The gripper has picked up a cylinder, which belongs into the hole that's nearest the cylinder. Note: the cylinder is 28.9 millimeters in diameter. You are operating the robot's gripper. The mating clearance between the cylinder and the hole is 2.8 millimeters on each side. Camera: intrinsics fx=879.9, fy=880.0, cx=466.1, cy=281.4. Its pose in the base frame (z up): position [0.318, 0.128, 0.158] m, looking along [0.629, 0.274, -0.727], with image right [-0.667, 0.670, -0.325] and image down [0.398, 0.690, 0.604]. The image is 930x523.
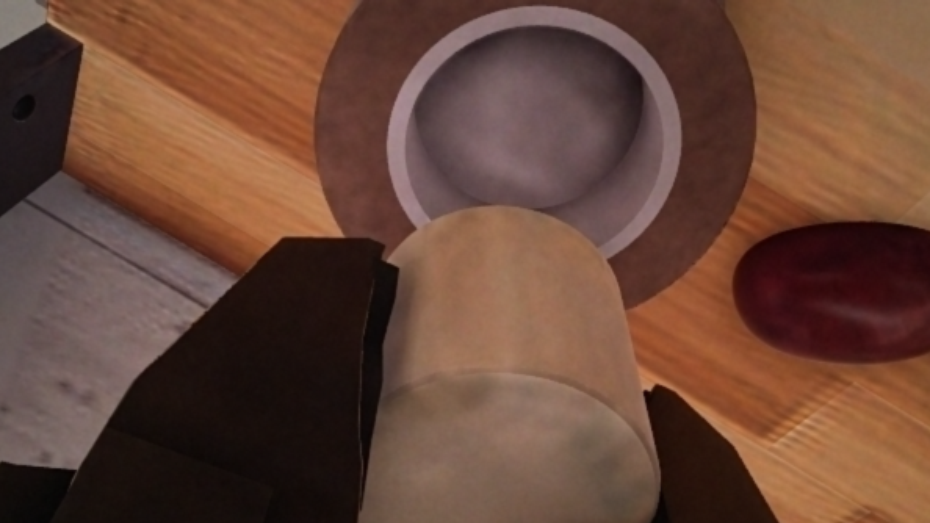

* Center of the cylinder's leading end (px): (496, 314)
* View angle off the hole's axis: 24°
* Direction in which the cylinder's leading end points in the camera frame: [0.03, -0.52, 0.85]

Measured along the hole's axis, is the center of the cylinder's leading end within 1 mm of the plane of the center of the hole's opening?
No
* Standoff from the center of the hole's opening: 23.9 mm
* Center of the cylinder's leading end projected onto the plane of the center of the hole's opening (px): (494, 218)
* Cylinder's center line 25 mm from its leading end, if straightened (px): (498, 464)

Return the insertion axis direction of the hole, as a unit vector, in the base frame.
[0.31, -0.12, -0.94]

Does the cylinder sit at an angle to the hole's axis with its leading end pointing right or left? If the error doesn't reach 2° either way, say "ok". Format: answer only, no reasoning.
ok

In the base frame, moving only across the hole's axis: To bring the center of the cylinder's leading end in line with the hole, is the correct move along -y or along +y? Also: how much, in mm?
-y, 3.7 mm

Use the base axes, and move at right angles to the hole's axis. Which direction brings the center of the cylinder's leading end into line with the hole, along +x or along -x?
-x

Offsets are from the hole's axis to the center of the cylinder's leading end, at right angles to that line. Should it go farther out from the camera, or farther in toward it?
Farther in toward the camera, 9.2 mm.

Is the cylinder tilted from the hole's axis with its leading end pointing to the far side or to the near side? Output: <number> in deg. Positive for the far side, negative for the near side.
0
